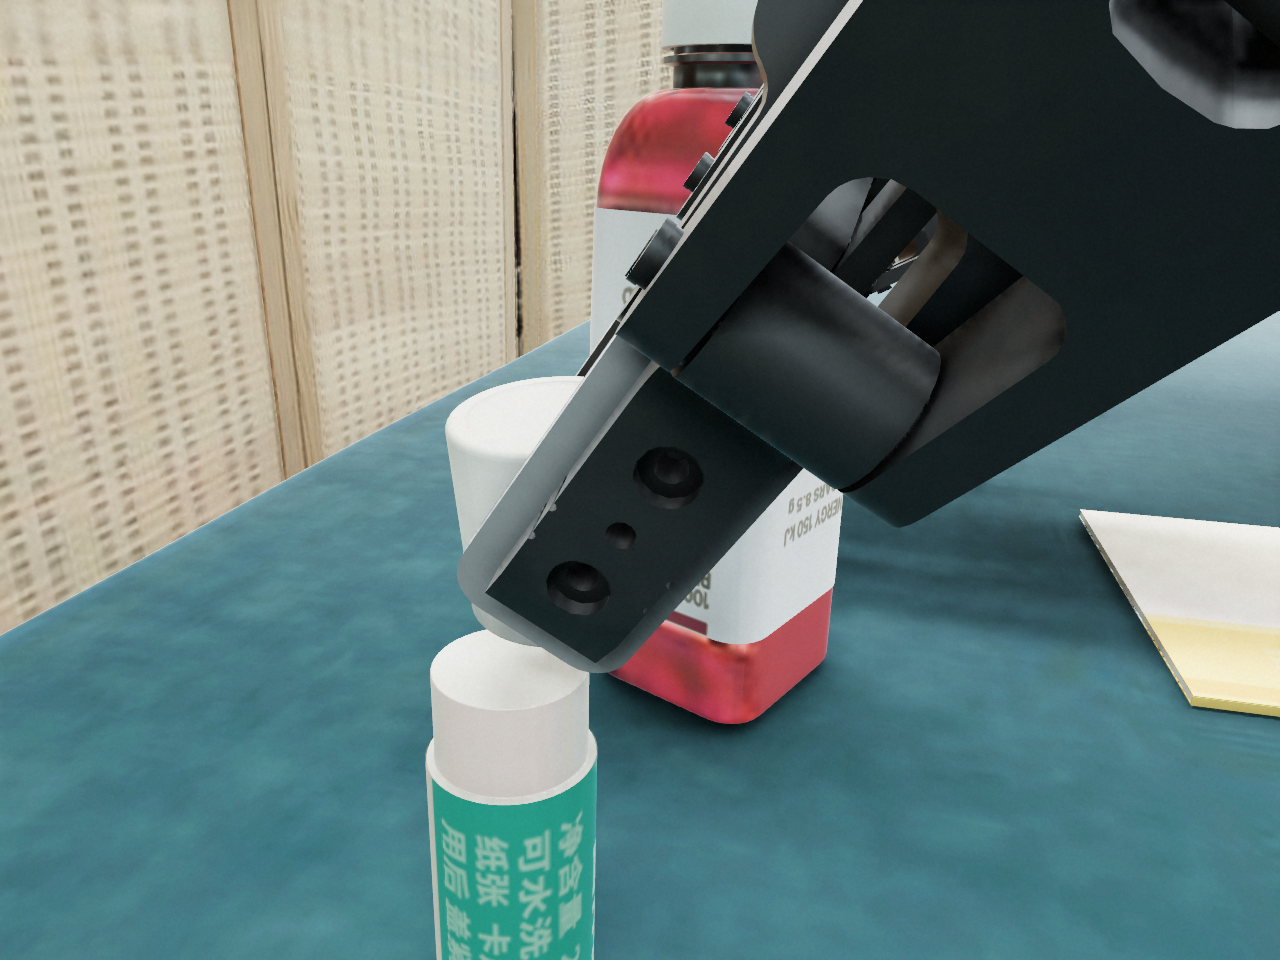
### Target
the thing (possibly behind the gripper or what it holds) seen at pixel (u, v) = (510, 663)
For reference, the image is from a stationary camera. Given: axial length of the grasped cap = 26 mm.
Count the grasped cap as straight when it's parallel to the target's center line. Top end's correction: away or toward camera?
away

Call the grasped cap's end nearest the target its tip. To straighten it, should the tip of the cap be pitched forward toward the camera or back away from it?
The tip should be pitched forward toward the camera.

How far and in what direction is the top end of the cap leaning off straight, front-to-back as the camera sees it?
6° toward the camera

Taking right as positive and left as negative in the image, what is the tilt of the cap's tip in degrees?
5°

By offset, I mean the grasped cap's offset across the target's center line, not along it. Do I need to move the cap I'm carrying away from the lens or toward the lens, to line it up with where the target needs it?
I need to move it away from the lens.

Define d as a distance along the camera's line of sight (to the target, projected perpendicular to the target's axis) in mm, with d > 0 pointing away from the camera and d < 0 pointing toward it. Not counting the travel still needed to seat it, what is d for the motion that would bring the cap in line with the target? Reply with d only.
2.7

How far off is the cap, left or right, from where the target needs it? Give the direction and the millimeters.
7.8 mm right
